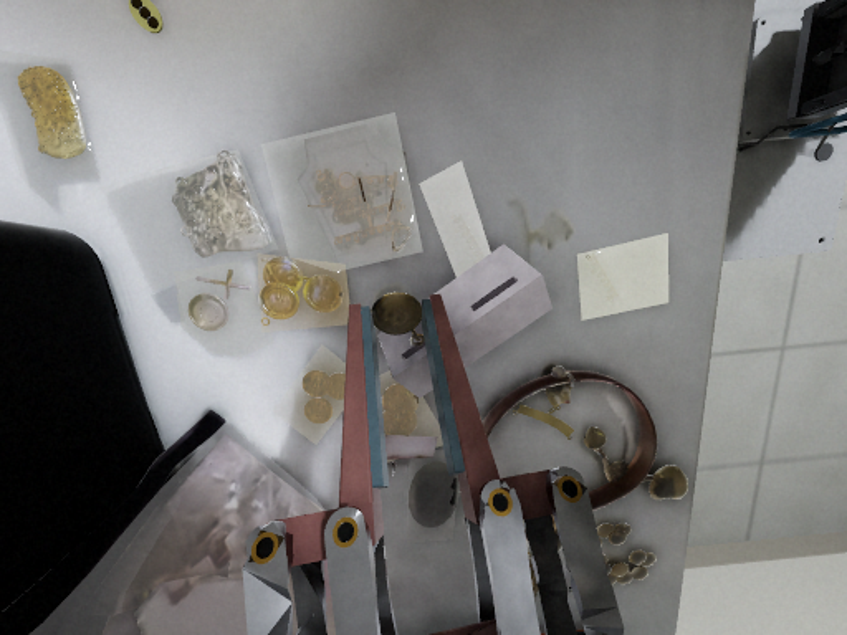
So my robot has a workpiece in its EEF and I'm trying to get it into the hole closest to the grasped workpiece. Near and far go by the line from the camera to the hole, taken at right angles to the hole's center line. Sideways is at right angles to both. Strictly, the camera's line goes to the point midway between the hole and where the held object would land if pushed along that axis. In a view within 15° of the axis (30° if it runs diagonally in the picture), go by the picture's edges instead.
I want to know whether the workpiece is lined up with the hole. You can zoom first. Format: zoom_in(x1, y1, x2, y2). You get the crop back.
zoom_in(310, 240, 480, 410)
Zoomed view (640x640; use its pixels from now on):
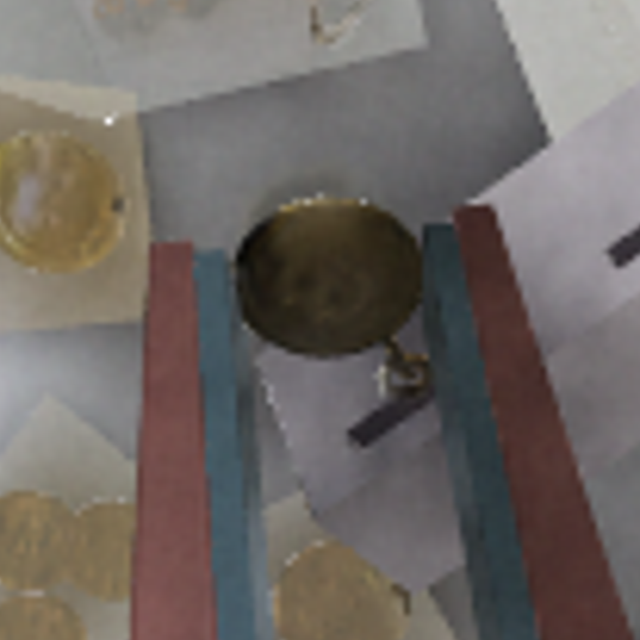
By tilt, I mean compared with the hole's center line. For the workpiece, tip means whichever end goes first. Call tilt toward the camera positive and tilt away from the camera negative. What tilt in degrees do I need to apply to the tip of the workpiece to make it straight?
-5°
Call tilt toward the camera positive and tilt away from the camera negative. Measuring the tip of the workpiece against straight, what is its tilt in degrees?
+5°
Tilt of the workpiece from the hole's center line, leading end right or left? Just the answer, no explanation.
left
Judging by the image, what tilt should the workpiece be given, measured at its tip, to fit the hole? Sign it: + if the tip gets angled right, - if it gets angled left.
5°
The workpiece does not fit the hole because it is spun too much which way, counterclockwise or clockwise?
clockwise
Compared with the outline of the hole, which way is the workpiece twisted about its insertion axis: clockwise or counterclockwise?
It's twisted clockwise.
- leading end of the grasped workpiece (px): (420, 394)
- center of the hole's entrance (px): (425, 390)
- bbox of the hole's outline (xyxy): [346, 327, 507, 453]
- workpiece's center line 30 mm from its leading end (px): (283, 223)
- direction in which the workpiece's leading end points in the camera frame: [0.46, 0.64, 0.61]
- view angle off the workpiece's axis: 48°
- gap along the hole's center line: 0.2 mm
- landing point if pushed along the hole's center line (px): (420, 394)
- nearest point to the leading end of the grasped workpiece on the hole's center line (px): (424, 389)
